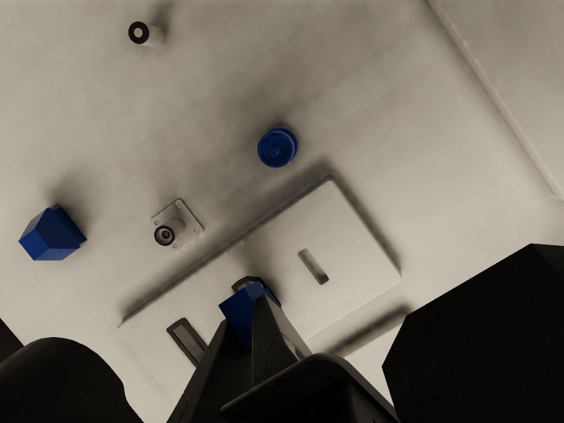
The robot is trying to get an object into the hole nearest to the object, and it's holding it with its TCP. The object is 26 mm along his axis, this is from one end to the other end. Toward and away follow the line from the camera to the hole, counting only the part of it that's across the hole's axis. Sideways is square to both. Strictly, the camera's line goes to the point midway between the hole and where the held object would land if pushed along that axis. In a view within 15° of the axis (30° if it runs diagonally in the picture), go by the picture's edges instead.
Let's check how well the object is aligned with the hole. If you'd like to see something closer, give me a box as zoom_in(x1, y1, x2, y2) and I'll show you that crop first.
zoom_in(210, 240, 340, 370)
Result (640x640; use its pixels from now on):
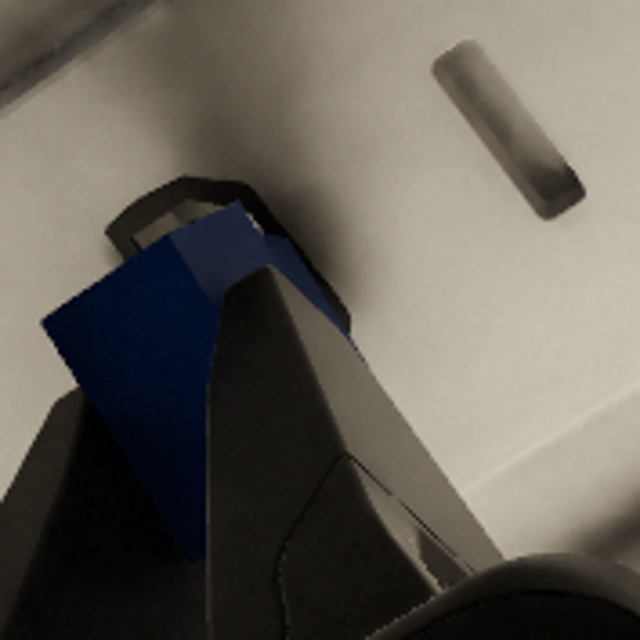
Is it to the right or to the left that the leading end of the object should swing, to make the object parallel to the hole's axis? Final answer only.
left
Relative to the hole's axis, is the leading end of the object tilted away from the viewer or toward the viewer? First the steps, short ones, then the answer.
Leading end at (289, 328)
20 mm back along its center line: (205, 382)
If it were straight, that would be at (249, 440)
The difference has a component of 32.9 px toward the viewer
At about 12.1 px/mm, that's 32.9 / 12.1 = 2.7 mm
Its back end leans asin(2.7 / 20) = 8° that way, so its leading end points away from the viewer
=> away
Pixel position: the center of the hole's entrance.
(240, 292)
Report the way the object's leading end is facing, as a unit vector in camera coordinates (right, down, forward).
[0.29, -0.02, 0.96]
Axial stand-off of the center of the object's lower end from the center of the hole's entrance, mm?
4.9 mm
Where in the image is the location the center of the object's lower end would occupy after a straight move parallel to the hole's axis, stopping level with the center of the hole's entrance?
(298, 304)
